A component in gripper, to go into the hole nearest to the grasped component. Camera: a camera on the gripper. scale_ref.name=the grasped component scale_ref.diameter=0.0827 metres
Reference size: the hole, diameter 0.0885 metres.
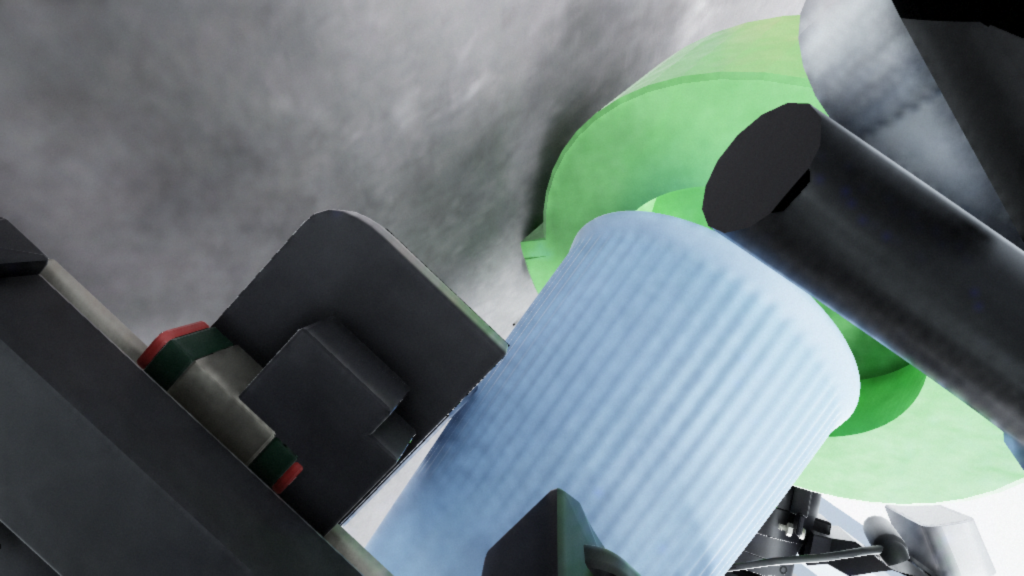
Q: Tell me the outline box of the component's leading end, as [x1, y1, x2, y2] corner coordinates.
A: [573, 208, 862, 429]

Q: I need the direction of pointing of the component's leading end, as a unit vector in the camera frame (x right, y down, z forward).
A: [0.64, -0.68, 0.36]

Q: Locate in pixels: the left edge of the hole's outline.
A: (615, 240)

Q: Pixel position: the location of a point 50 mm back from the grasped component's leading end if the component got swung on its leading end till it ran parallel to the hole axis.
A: (592, 462)

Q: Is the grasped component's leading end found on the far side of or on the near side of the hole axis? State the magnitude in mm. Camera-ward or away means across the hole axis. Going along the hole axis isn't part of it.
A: Near side, 4.3 mm

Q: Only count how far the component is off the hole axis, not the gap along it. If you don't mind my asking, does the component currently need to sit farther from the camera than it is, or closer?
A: farther

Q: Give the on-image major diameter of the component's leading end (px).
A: 327 px

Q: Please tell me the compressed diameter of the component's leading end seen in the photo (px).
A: 158 px

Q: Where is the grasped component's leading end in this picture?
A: (695, 327)

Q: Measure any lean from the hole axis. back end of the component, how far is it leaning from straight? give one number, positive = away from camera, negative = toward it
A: +10°

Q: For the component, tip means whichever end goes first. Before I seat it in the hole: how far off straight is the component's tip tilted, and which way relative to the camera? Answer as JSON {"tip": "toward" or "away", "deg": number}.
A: {"tip": "toward", "deg": 10}

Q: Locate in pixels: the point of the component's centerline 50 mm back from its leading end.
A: (588, 473)

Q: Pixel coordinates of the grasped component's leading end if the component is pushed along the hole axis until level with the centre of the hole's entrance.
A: (719, 296)
